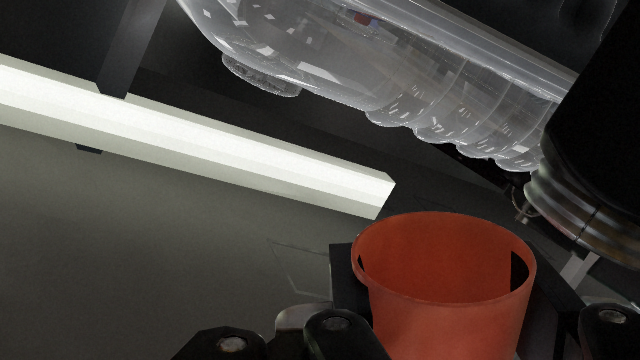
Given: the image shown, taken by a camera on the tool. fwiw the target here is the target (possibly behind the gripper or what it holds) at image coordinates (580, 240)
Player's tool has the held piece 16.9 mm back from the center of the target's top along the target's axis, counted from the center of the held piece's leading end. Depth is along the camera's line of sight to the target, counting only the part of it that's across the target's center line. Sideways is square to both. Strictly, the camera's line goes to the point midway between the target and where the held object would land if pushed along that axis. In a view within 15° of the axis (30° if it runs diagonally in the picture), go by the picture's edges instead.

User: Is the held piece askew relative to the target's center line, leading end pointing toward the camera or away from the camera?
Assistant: toward
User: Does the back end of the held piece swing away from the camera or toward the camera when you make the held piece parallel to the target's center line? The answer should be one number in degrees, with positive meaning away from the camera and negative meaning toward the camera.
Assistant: -17
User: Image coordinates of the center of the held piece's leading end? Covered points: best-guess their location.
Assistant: (442, 250)
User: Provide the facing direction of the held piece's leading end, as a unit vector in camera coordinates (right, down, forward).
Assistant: [-0.02, -0.91, -0.40]
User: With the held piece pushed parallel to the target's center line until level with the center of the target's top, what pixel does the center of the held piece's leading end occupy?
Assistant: (482, 187)
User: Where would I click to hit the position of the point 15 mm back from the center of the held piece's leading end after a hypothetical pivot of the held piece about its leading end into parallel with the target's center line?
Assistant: (408, 303)
